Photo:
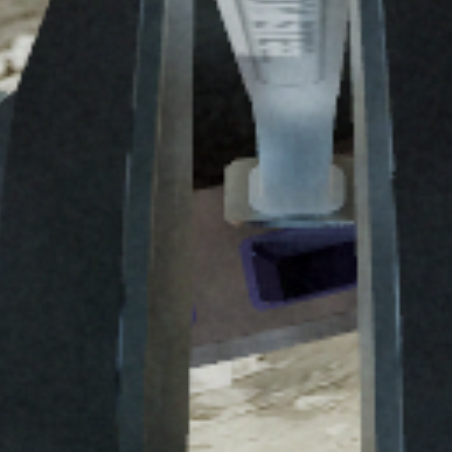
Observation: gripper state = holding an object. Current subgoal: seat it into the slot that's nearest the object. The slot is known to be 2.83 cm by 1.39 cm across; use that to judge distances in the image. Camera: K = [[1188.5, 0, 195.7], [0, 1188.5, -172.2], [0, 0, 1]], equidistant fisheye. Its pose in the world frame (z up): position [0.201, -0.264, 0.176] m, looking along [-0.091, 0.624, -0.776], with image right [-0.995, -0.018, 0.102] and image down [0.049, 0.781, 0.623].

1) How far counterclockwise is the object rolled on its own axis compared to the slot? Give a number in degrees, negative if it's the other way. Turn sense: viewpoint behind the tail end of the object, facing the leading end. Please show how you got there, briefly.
Across its leading end, its midline runs from (266, 198) to (329, 198)
Matched to the slot, that would run from (267, 205) to (328, 191)
So it's rolled about 13° clockwise
Final answer: -13
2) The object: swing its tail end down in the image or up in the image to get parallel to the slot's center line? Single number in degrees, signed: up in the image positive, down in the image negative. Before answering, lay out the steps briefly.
Leading end at (298, 198)
50 mm back along its center line: (294, 171)
If it were straight, that would be at (243, 141)
The difference has a component of 31.3 px down in the image
At about 6.52 px/mm, that's 31.3 / 6.52 = 4.8 mm
Its tail end leans asin(4.8 / 50) = 6° that way, so its leading end points up in the image
Final answer: 6
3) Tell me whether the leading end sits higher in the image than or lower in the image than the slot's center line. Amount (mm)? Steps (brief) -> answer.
Leading end at (298, 198), slot at (321, 257)
Gap along the axis ≈ 21.7 mm
Pushed straight in, it lands at (315, 216)
Its miss has a component of 41.6 px up in the image
Scale that way ≈ 4.76 px/mm
Offset = 41.6 / 4.76 = 8.7 mm
Final answer: Higher, 8.7 mm
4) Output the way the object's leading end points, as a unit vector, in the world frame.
[-0.16, 0.87, -0.47]
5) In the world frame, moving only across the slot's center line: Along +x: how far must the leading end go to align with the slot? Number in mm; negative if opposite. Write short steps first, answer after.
Move right ≈ 1.1 mm, along [-0.95, -0.24, 0.19]
Move down in the image ≈ 8.7 mm, along [0.09, 0.39, 0.92]
x: 1.1 × -0.95 + 8.7 × 0.09 = -0.3 mm
Final answer: -0.3
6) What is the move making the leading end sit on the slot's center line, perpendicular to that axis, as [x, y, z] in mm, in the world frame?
[-0.3, 3.2, 8.2]
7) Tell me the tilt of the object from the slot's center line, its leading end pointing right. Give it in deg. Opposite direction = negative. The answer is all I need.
-9
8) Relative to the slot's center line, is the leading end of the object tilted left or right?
Left
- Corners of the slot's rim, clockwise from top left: (248, 242), (380, 207), (397, 272), (261, 306)
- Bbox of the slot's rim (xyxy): [248, 207, 397, 306]
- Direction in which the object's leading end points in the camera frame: [0.09, 0.38, 0.92]
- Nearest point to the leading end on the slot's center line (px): (304, 243)
